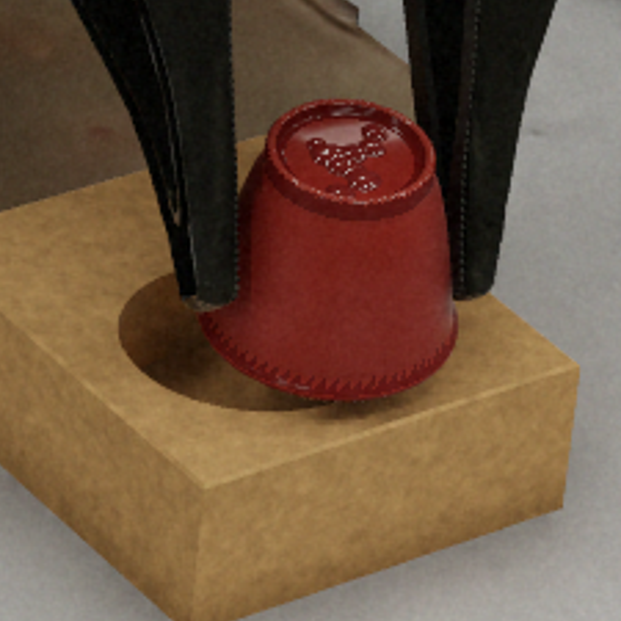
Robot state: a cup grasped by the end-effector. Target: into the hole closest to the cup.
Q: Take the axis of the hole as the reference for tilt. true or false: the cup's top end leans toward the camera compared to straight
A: true

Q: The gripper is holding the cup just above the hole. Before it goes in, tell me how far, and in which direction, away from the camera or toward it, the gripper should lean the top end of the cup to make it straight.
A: 6 degrees, away from the camera

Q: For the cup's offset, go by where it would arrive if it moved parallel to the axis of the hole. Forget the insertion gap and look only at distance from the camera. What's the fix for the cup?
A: Move it away from the camera.

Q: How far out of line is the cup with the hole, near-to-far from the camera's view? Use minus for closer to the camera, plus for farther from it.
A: -1.7 mm

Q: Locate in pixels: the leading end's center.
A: (327, 318)

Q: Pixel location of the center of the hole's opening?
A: (253, 336)

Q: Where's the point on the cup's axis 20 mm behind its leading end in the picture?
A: (342, 212)

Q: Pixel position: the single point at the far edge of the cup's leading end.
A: (334, 237)

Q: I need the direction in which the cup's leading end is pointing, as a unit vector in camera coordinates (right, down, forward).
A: [-0.15, 0.76, 0.63]

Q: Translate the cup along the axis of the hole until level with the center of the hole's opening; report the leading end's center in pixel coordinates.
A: (323, 349)

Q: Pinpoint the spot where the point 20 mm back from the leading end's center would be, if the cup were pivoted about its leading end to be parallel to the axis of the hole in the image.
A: (338, 203)
